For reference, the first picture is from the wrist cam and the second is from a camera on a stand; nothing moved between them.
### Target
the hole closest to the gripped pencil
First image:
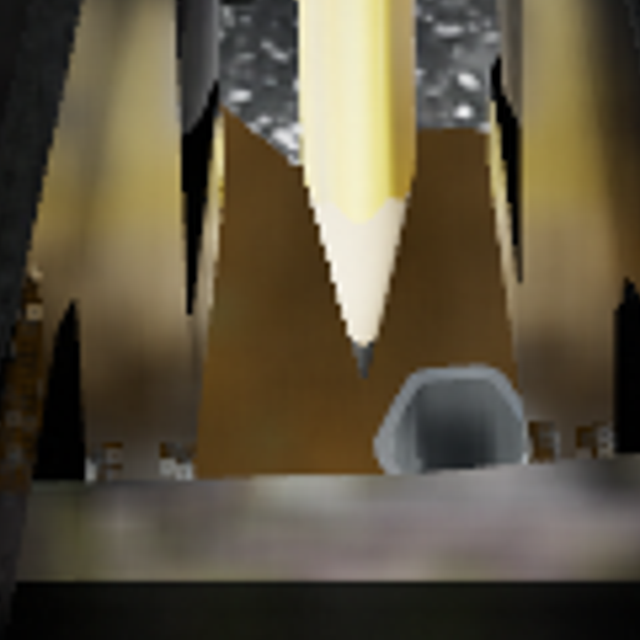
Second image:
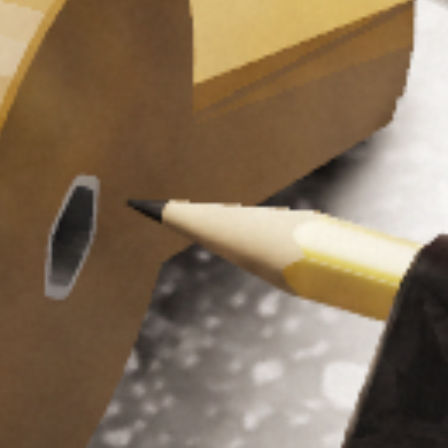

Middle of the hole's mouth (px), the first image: (458, 441)
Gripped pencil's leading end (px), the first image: (364, 374)
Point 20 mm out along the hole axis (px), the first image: (449, 171)
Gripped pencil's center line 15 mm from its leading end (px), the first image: (359, 178)
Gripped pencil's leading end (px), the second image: (126, 201)
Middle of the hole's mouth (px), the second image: (71, 236)
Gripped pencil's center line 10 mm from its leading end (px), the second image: (241, 235)
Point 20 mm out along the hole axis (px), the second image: (304, 302)
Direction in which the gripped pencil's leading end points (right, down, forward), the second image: [-0.90, -0.26, 0.35]
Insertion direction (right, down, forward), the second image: [-0.91, -0.25, 0.34]
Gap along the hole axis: 0.0018 m
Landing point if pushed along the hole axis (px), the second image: (106, 195)
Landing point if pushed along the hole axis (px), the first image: (365, 397)
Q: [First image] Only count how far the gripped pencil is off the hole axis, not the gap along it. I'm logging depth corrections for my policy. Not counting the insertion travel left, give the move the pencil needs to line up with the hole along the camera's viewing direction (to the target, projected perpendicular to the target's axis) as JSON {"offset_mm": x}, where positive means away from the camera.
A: {"offset_mm": -3.3}
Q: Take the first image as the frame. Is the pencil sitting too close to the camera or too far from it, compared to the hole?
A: Too far
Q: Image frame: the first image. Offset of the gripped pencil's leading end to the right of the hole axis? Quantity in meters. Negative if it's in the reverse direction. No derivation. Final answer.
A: -0.0061
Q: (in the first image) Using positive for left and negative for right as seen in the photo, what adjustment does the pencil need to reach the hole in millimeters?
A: -6.1 mm
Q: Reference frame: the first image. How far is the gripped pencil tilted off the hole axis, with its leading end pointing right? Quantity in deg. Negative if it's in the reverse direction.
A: -1.0
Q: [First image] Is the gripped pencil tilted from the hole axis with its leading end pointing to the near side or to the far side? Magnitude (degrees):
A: 0.4° to the far side
